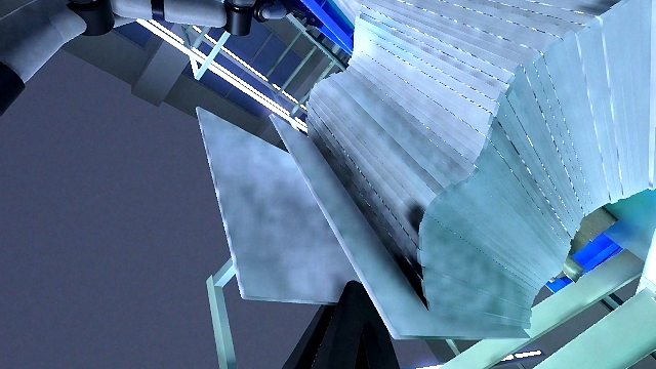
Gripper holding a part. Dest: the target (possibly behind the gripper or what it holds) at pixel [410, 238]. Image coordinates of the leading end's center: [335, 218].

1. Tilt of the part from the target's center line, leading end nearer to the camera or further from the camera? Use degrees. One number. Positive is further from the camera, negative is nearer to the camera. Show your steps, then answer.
Leading end at [335, 218]
10 mm back along its center line: [324, 229]
If it were straight, that would be at [324, 230]
The difference has a component of 0.2 px further from the camera
At about 0.68 px/mm, that's 0.2 / 0.68 = 0.3 mm
Its rear end leans asin(0.3 / 10) = 2° that way, so its leading end points nearer to the camera
=> -2
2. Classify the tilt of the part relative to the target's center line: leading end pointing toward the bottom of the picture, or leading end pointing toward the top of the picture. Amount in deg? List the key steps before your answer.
Leading end at [335, 218]
10 mm back along its center line: [324, 229]
If it were straight, that would be at [324, 230]
The difference has a component of 0.2 px toward the top of the picture
At about 1.74 px/mm, that's 0.2 / 1.74 = 0.1 mm
Its rear end leans asin(0.1 / 10) = 1° that way, so its leading end points toward the bottom of the picture
=> 1° down
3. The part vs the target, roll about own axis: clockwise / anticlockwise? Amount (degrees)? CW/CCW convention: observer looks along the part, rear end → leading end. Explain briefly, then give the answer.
Across its leading end, its midline runs from [302, 160] to [386, 306]
Matched to the target, that would run from [304, 161] to [384, 306]
So it's rolled about 2° clockwise
=> 2° clockwise
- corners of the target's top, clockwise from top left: [267, 114], [415, 208], [529, 341], [392, 342]
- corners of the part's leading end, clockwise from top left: [197, 105], [365, 193], [449, 311], [245, 295]
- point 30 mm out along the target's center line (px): [370, 274]
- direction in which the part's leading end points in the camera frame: [0.66, -0.70, -0.29]
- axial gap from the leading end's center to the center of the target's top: 22.8 mm
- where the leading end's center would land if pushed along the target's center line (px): [363, 190]
